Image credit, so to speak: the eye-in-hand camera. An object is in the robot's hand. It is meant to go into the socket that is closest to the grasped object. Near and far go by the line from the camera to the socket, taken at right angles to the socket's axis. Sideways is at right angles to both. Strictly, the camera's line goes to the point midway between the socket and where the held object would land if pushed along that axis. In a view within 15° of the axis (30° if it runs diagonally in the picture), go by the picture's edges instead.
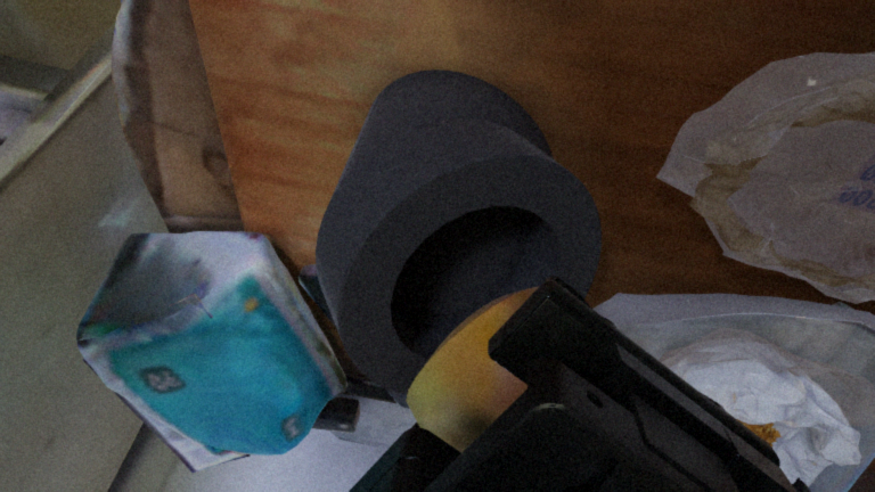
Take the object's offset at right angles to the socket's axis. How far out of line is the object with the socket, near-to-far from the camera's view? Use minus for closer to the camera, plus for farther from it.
+8.4 mm
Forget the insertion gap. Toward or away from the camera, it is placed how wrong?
Too far away from the camera
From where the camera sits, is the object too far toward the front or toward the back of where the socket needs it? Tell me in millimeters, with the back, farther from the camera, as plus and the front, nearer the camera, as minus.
+8.4 mm
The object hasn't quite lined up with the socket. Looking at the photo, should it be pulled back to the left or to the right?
It should be pulled back to the right.
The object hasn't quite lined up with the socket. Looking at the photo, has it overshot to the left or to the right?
It has overshot to the left.
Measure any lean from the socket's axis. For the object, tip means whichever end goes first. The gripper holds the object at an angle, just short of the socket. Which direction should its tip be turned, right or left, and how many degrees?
Right, 5.5 degrees
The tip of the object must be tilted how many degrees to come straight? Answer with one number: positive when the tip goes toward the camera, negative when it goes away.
-22.9°
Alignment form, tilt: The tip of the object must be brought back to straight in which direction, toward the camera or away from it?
The tip must be brought back 22.9° away from the camera.
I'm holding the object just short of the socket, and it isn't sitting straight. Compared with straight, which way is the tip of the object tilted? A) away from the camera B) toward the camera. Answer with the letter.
B
